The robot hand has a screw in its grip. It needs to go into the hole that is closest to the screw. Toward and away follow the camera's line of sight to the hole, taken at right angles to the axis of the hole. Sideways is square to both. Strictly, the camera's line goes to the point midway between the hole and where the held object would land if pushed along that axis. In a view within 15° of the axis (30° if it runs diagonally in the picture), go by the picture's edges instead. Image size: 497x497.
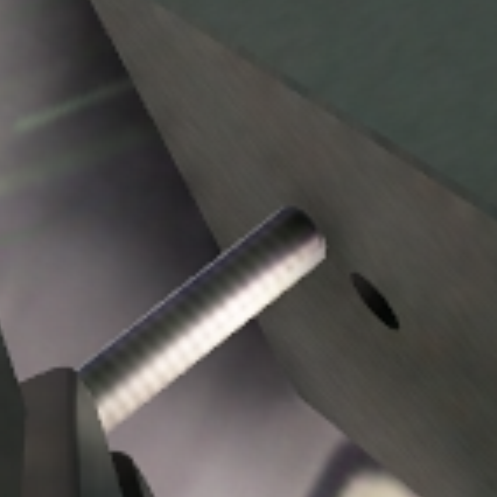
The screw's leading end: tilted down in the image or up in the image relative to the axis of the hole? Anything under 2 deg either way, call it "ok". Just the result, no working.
ok
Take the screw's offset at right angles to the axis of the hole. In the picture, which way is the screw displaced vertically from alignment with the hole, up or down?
Up
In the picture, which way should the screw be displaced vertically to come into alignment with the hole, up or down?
Down
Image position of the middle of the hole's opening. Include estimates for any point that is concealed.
(375, 301)
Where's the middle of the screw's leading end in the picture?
(310, 227)
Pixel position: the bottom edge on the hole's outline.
(398, 330)
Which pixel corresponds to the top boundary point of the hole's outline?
(351, 272)
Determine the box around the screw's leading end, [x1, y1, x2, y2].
[288, 200, 331, 253]
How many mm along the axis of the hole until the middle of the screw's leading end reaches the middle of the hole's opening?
1.4 mm
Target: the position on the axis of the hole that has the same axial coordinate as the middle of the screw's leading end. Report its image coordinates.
(362, 311)
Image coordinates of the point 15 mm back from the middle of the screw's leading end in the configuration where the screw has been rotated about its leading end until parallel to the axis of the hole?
(170, 340)
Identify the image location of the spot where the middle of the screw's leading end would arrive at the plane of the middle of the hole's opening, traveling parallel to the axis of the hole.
(323, 216)
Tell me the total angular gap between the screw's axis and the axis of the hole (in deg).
0.8
